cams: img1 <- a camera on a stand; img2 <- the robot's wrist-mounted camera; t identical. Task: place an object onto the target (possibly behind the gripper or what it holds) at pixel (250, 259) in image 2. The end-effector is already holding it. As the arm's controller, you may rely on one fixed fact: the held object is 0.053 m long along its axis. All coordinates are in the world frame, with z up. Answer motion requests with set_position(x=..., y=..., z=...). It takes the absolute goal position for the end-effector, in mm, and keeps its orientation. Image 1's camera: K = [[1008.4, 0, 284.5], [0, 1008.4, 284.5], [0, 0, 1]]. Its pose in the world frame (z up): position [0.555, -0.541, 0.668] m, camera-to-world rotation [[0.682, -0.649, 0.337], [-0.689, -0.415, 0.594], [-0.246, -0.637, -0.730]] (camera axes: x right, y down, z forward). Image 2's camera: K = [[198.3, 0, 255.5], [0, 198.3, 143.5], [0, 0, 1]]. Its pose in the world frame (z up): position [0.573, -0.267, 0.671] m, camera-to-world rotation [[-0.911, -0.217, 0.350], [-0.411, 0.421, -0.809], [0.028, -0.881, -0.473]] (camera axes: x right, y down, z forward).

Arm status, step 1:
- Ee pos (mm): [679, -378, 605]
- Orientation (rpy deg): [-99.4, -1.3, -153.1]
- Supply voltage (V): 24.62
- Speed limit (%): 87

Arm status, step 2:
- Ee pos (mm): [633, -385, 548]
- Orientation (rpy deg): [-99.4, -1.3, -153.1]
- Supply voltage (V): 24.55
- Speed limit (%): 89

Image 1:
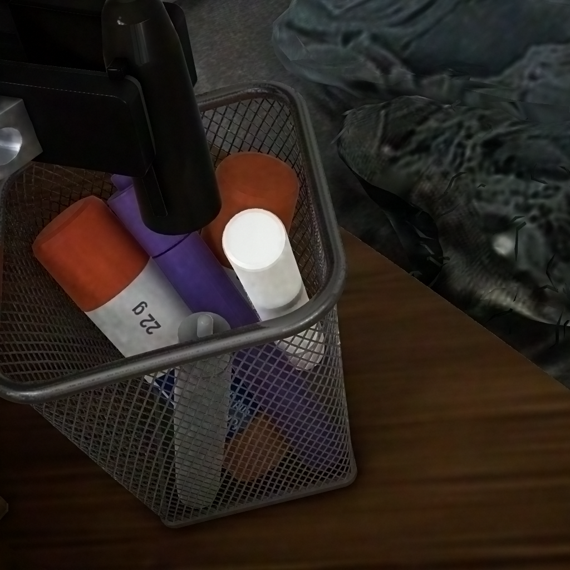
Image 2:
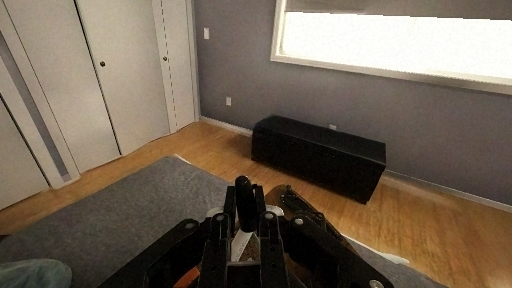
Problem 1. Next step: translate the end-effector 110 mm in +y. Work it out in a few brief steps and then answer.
Now at [633, -385, 548]
Move by [0, 110, 0]
x: 633 + 0 = 633
y: -385 + 110 = -275
z: 548 + 0 = 548
Answer: set_position(x=633, y=-275, z=548)

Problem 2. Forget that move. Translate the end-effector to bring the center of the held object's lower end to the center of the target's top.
set_position(x=629, y=-378, z=508)

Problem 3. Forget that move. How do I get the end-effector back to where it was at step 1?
set_position(x=679, y=-378, z=605)
